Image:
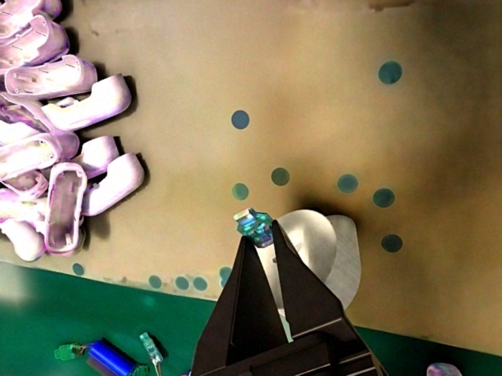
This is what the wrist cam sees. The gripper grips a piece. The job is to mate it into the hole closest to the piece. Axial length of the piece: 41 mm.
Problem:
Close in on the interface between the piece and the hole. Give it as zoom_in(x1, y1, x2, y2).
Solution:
zoom_in(160, 170, 300, 310)
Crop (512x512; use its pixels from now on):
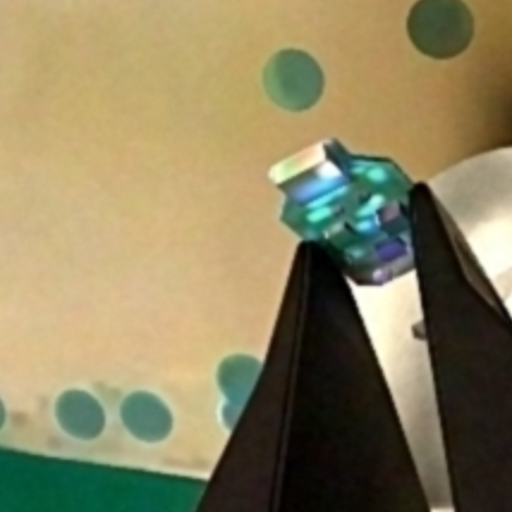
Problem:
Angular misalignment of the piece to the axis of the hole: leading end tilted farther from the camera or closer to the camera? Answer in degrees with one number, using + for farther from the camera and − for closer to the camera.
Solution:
12
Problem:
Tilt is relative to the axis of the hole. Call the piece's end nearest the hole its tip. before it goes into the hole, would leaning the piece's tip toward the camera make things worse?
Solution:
no
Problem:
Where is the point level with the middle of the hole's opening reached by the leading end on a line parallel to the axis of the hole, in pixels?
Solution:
(481, 317)
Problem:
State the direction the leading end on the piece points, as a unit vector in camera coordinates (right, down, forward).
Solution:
[0.49, 0.54, 0.69]
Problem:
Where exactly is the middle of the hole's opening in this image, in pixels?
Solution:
(467, 310)
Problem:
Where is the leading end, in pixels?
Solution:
(415, 268)
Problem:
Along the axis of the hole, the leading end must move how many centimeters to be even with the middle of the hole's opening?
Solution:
1.99 cm
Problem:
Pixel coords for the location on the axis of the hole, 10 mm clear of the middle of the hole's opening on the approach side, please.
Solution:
(435, 286)
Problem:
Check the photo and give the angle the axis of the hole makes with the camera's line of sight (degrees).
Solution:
45
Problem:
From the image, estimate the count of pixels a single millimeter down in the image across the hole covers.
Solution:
5.4
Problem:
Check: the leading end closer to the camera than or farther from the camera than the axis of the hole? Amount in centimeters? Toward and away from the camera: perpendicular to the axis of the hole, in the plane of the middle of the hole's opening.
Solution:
0.38 cm closer
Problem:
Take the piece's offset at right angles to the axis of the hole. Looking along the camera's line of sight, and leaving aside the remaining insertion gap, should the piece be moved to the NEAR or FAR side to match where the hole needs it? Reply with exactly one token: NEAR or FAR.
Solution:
FAR
